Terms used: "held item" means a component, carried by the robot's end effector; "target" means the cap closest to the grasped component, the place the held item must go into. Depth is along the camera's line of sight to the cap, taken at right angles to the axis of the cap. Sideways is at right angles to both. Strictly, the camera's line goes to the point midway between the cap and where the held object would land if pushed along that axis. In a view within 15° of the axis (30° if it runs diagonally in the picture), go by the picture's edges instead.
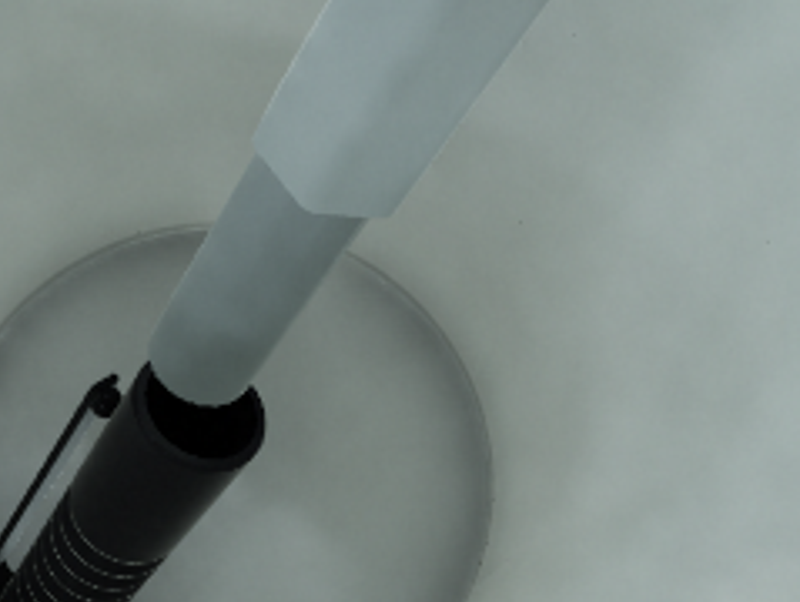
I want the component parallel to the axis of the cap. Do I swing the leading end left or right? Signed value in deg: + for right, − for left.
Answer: -1
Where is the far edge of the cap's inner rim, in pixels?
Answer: (228, 369)
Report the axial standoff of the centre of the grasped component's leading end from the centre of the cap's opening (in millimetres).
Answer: 10
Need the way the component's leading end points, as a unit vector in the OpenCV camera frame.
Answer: [-0.25, 0.43, 0.87]
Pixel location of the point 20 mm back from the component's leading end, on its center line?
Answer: (296, 210)
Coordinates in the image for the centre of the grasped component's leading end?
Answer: (201, 357)
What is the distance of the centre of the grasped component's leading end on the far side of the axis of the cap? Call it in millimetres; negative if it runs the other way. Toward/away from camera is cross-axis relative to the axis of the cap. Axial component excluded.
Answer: -4
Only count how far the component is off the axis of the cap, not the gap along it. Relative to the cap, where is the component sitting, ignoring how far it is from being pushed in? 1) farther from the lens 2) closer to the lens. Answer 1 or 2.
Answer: 2
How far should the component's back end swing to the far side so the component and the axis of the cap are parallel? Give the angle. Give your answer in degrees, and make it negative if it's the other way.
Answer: 4
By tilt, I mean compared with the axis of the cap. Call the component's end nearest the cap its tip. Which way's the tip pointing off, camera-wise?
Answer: Away from the camera.
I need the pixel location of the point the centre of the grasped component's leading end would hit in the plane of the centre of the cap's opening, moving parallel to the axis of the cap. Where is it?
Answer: (158, 418)
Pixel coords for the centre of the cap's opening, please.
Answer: (201, 406)
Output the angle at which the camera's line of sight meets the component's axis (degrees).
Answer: 37
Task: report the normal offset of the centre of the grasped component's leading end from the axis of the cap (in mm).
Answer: 4
